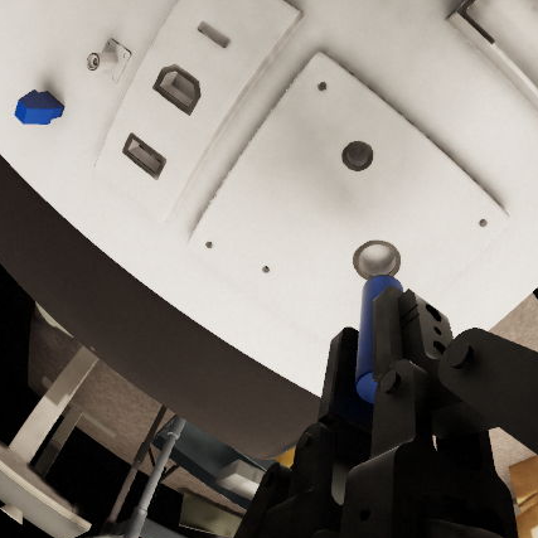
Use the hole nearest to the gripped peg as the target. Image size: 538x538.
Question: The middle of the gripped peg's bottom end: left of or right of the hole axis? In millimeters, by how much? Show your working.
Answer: Leading end at (382, 291), hole at (377, 261)
Gap along the axis ≈ 28.3 mm
Pushed straight in, it lands at (381, 257)
Its miss has a component of 3.8 px right
Scale that way ≈ 2.2 px/mm
Offset = 3.8 / 2.2 = 1.7 mm
So: right, 1.7 mm
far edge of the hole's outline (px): (378, 277)
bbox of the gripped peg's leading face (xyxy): [362, 273, 403, 308]
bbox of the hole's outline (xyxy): [358, 245, 396, 277]
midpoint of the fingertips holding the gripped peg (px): (383, 340)
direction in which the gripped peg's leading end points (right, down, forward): [0.05, -0.44, 0.90]
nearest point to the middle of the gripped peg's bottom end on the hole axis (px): (378, 296)
